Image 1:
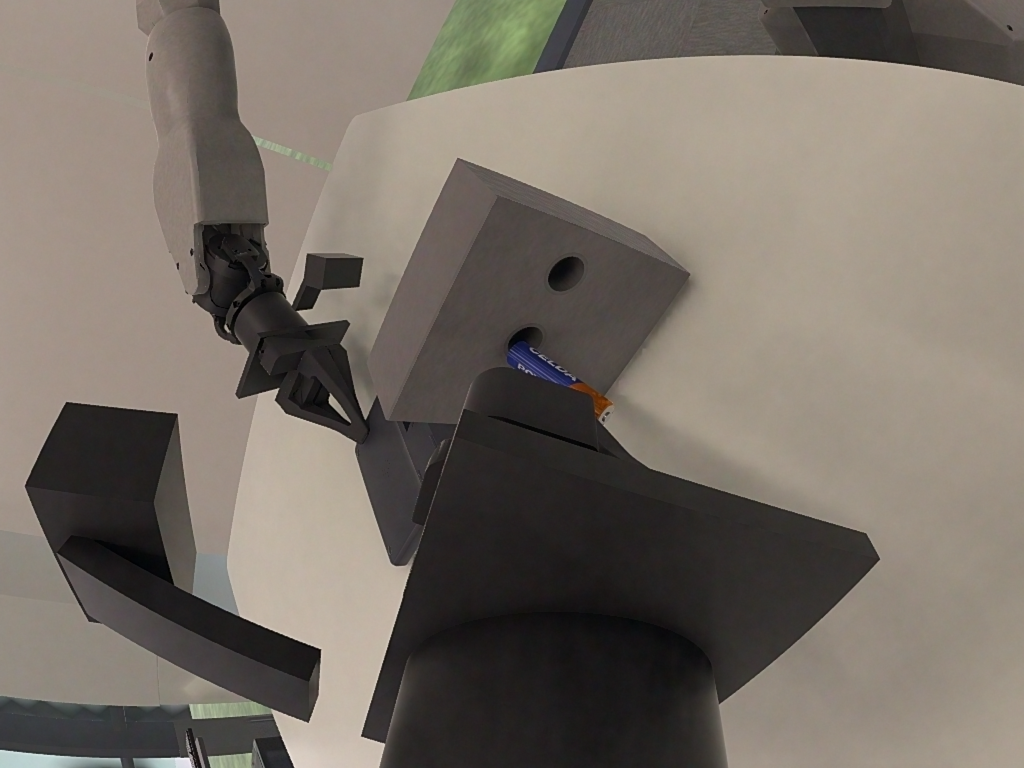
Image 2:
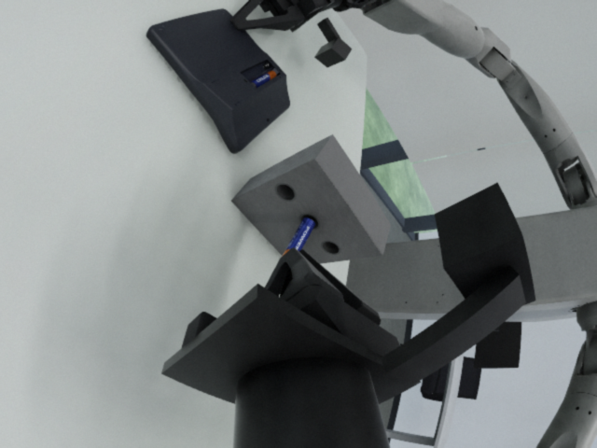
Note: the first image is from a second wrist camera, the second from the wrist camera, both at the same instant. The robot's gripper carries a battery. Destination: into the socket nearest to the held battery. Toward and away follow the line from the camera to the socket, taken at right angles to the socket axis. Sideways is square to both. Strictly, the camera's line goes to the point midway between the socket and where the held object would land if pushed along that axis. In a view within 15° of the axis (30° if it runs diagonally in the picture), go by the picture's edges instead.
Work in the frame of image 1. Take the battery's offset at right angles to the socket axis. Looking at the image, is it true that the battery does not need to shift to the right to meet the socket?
No

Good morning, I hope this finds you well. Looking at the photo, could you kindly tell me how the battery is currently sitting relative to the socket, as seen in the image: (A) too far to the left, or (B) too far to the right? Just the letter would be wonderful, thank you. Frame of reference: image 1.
A

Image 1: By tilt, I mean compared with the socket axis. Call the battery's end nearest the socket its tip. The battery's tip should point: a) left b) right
b

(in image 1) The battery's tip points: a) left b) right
a

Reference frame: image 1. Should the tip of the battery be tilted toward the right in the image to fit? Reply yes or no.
yes
